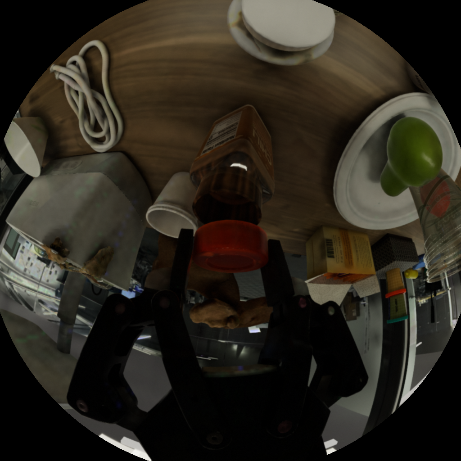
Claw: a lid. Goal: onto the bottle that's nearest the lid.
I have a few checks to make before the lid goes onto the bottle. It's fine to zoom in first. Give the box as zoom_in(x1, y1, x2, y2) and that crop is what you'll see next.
zoom_in(170, 150, 300, 280)
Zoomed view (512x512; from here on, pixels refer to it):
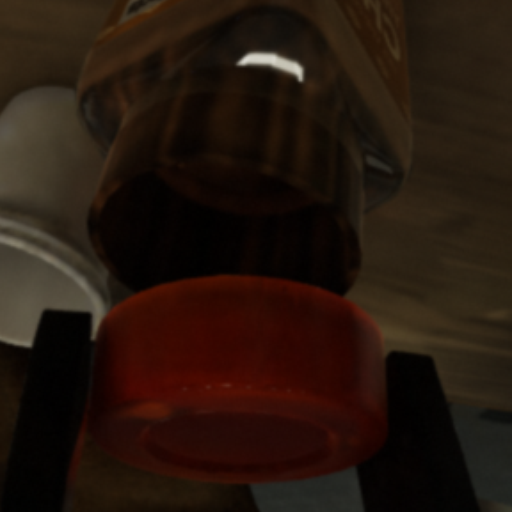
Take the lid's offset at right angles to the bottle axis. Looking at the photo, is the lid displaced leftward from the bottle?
No
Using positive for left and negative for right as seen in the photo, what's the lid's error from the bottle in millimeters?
-4.8 mm
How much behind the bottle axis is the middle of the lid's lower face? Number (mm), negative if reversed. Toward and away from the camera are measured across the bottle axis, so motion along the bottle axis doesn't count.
18.6
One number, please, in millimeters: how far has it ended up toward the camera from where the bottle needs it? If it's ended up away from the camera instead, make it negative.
-18.6 mm
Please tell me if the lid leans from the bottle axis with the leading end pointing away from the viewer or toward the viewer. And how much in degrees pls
Toward, 1°
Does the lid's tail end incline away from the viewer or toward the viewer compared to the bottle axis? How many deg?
Away, 1°
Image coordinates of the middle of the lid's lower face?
(239, 352)
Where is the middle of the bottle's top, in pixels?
(222, 253)
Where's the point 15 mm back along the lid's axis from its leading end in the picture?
(238, 445)
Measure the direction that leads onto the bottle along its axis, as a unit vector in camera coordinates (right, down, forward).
[0.13, -0.85, 0.51]
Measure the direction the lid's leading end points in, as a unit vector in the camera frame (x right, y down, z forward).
[0.02, -0.87, 0.49]
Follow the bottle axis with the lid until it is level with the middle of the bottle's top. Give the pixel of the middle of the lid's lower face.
(243, 326)
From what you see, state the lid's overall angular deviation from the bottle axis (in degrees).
7°
